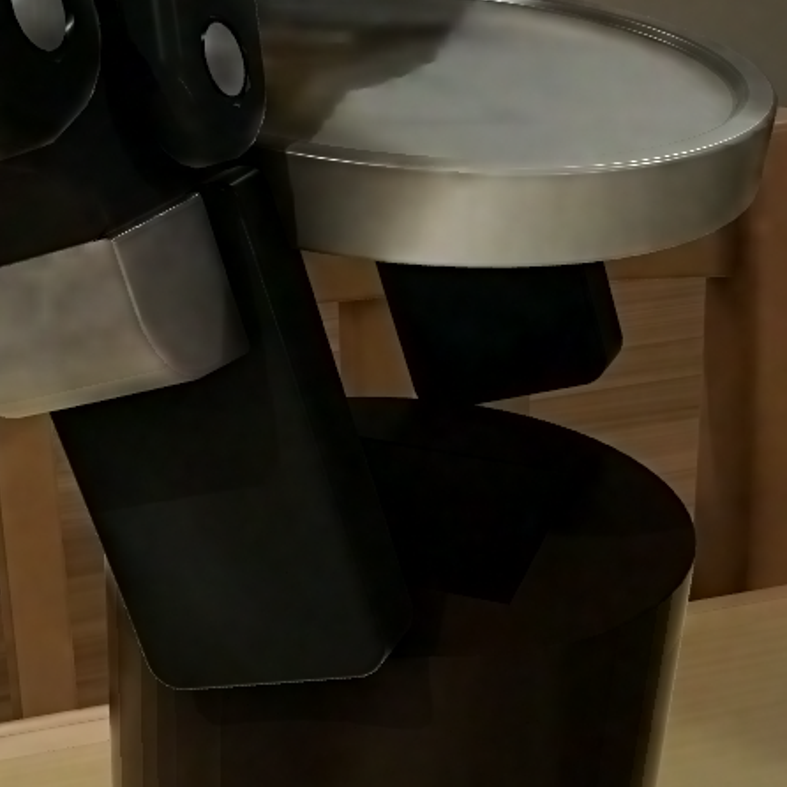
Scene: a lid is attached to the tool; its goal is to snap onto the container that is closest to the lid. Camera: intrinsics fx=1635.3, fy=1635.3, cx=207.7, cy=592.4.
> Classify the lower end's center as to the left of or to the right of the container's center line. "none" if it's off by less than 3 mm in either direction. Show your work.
Lower end at (409, 140), container at (395, 506)
Gap along the axis ≈ 33.7 mm
Pushed straight on, it lands at (386, 506)
Its miss has a component of 9.0 px left
Scale that way ≈ 10.82 px/mm
Offset = 9.0 / 10.82 = 0.8 mm
Answer: none

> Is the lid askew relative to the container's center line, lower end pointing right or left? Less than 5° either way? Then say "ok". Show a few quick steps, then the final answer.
Lower end at (409, 140)
10 mm back along its center line: (422, 16)
If it were straight, that would be at (417, 14)
The difference has a component of 6.0 px right
At about 12.61 px/mm, that's 6.0 / 12.61 = 0.5 mm
Its top leans asin(0.5 / 10) = 3° that way, so its lower end points left
Answer: ok

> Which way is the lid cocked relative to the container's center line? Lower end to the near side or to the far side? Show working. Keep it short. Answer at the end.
If it were straight, the lid would be seen about 77° from end-on
It's seen about 73° from end-on
Its top leans 77 - 73 = 4° to the near side, so its lower end points to the far side
Answer: Far side

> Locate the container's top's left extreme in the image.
(105, 489)

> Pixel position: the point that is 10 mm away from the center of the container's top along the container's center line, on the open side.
(402, 406)

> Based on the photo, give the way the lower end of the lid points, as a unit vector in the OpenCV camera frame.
[-0.04, 0.84, 0.54]

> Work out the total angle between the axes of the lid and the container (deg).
5
